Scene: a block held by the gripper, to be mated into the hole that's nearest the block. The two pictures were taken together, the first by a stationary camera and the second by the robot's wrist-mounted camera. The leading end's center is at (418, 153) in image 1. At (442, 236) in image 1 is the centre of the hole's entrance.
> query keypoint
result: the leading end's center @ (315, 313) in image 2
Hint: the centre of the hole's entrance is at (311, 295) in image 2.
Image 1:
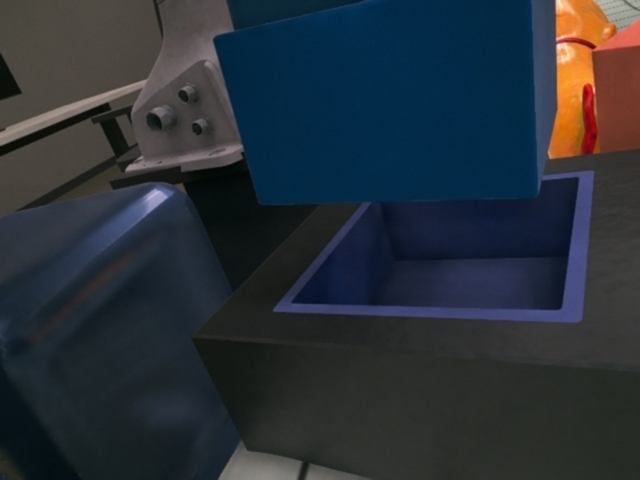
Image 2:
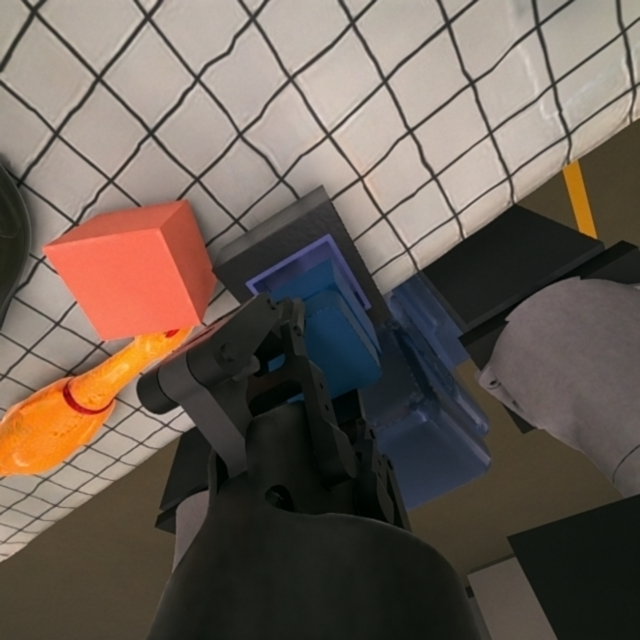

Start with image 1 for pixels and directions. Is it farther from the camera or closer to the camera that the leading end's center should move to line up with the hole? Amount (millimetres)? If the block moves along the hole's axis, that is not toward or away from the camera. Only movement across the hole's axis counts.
0 mm

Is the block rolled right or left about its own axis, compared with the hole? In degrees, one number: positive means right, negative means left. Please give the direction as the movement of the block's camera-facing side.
2

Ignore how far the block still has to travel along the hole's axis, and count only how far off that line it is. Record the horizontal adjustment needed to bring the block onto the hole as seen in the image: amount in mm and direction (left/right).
1 mm right

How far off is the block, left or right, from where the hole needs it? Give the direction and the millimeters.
1 mm left

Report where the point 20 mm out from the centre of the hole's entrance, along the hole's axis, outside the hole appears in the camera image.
(427, 169)

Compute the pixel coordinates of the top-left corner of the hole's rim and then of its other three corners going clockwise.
(376, 196), (579, 176), (561, 310), (289, 303)

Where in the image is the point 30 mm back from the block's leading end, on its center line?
(401, 29)

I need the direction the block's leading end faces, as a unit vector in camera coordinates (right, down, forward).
[0.21, 0.89, 0.41]

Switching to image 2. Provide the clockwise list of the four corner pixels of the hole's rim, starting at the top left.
(251, 284), (327, 240), (365, 305), (297, 341)

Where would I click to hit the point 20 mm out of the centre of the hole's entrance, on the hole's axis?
(313, 309)

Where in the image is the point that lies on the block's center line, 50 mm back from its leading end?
(316, 357)

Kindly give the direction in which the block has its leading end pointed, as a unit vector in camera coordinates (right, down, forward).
[-0.03, -0.52, 0.85]

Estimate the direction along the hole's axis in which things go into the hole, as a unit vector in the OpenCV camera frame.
[-0.10, -0.56, 0.82]

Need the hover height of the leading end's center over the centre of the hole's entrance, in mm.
25 mm

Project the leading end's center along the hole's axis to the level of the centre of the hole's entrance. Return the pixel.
(312, 296)

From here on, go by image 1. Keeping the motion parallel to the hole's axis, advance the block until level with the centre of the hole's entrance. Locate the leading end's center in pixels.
(438, 237)

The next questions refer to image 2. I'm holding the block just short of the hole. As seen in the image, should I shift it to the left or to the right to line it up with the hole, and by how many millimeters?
To the left, 1 mm

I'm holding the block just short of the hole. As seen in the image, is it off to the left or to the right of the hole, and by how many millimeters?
To the right, 1 mm

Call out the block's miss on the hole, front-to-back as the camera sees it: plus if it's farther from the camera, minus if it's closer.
+1 mm

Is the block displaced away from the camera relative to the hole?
Yes

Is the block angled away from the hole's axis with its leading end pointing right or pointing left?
right

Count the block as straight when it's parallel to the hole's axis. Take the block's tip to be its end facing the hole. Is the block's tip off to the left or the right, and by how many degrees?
The right, 4°

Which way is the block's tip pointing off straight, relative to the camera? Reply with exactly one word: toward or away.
away

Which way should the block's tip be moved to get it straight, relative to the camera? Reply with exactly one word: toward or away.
toward
